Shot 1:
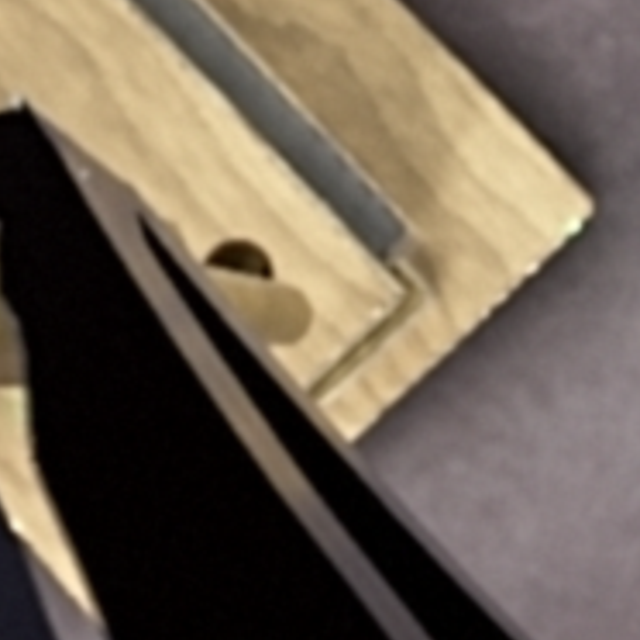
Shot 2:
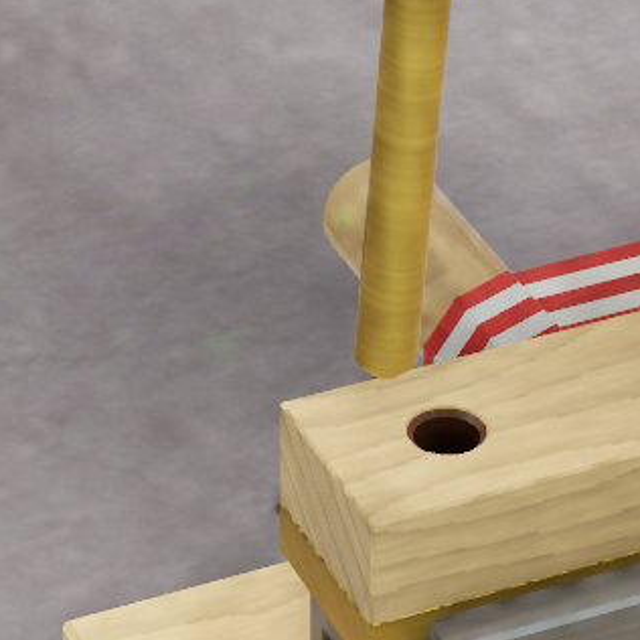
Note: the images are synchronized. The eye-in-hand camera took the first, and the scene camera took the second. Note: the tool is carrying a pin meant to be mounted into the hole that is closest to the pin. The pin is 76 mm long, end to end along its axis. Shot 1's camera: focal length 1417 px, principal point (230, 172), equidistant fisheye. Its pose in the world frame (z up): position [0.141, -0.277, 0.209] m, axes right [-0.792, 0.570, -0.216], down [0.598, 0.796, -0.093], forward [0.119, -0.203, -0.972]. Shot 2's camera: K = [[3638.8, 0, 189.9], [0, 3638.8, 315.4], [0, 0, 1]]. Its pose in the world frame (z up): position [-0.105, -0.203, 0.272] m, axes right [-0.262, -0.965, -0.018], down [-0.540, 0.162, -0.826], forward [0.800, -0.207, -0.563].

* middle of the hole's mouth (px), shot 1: (237, 275)
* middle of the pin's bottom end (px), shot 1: (286, 315)
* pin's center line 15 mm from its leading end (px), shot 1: (240, 309)
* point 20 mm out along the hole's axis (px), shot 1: (191, 270)
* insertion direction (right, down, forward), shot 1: [0.22, 0.09, 0.97]
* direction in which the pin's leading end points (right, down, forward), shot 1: [0.30, 0.13, 0.95]
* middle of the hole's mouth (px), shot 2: (446, 430)
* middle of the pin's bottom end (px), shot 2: (384, 370)
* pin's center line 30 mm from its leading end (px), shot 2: (410, 85)
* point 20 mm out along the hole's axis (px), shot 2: (451, 257)
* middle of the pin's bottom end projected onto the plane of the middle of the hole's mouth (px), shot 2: (383, 463)
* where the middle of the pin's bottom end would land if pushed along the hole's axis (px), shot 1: (304, 315)

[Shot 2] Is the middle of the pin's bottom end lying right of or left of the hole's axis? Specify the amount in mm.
left, 6.1 mm

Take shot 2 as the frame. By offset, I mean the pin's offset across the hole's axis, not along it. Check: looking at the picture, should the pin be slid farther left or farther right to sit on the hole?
Farther right

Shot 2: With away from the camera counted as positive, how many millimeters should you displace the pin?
5.6 mm

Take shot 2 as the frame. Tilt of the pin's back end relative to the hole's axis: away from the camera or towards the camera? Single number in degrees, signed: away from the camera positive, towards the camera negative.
4

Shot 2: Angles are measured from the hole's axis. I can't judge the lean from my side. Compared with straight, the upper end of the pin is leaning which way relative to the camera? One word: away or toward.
away
